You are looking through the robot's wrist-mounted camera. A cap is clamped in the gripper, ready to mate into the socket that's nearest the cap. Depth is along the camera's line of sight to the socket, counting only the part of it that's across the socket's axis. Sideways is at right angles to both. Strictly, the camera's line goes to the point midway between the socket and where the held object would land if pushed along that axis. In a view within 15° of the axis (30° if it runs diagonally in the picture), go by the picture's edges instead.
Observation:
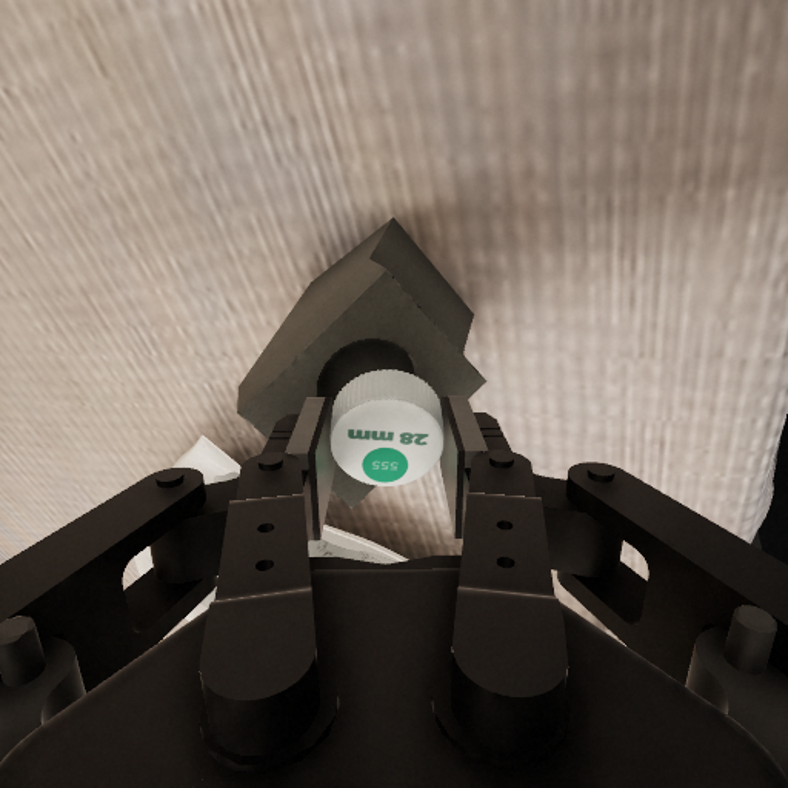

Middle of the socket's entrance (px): [370, 391]
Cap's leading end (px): [387, 415]
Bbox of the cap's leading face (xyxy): [331, 368, 441, 457]
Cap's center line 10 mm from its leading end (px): [387, 437]
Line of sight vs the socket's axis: 22.1°
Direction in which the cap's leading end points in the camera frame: [-0.02, -0.56, 0.83]
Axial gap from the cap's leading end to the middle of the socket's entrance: 15.2 mm
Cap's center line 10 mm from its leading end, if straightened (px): [395, 429]
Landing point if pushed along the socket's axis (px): [375, 397]
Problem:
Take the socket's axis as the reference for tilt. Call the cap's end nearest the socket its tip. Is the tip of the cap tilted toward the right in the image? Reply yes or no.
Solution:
yes
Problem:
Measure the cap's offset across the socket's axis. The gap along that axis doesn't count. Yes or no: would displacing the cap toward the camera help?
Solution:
Yes
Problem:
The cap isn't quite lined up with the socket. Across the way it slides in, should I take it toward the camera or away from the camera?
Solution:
toward
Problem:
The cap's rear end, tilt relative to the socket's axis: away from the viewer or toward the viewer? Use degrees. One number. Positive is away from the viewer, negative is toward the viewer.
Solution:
6.8
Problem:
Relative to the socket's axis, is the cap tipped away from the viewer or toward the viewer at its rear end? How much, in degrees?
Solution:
6.8° away
